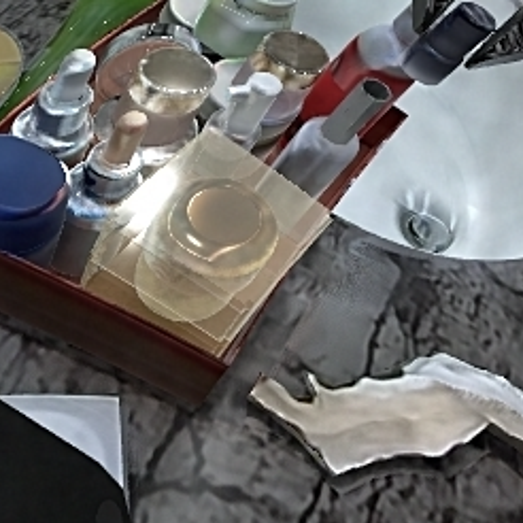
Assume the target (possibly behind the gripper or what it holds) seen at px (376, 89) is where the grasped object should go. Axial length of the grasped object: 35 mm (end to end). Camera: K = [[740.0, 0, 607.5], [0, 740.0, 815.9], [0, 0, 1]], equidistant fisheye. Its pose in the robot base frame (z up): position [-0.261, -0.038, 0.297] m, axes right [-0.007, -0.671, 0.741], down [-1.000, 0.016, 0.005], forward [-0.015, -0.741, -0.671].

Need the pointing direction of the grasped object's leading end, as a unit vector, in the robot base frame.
[-0.02, 0.00, -1.00]

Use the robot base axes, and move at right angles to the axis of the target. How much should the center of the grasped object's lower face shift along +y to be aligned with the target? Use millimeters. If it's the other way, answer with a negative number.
6.7

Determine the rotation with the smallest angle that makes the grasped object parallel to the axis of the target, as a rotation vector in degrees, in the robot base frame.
[0, -1, 0]

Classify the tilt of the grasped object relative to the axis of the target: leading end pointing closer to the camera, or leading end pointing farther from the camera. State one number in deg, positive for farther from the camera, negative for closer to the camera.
-1.2

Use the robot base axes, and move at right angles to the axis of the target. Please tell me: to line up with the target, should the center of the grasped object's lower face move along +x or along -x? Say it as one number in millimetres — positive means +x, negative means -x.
3.2

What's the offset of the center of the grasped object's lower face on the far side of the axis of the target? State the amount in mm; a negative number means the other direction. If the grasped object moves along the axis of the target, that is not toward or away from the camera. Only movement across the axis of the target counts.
-1.3

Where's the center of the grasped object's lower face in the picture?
[420, 68]

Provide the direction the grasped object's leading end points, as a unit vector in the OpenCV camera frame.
[-0.74, 0.02, 0.67]

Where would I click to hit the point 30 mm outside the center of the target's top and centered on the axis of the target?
[420, 45]

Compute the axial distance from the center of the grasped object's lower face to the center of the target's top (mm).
21.7

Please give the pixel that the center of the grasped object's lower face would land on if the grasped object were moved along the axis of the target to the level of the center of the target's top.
[388, 100]
